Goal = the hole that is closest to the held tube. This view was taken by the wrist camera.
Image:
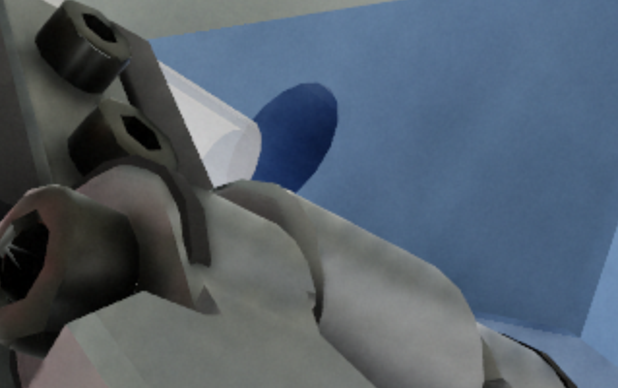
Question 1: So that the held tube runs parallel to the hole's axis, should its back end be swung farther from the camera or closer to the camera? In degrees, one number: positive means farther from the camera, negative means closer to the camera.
-0.8
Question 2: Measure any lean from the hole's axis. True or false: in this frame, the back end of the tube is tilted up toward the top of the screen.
False
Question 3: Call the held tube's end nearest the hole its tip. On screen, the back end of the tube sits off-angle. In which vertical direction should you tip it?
Up
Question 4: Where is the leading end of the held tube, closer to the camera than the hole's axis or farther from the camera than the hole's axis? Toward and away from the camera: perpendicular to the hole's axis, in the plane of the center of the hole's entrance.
closer
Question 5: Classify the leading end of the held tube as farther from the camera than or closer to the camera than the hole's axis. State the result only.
closer
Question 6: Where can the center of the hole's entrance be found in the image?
(280, 145)
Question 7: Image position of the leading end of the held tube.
(221, 169)
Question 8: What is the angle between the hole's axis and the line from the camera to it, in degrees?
58.1 degrees
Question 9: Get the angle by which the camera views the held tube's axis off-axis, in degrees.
60.9 degrees
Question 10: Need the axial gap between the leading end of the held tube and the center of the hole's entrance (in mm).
7 mm
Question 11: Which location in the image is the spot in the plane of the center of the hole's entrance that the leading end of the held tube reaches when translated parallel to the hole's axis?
(265, 201)
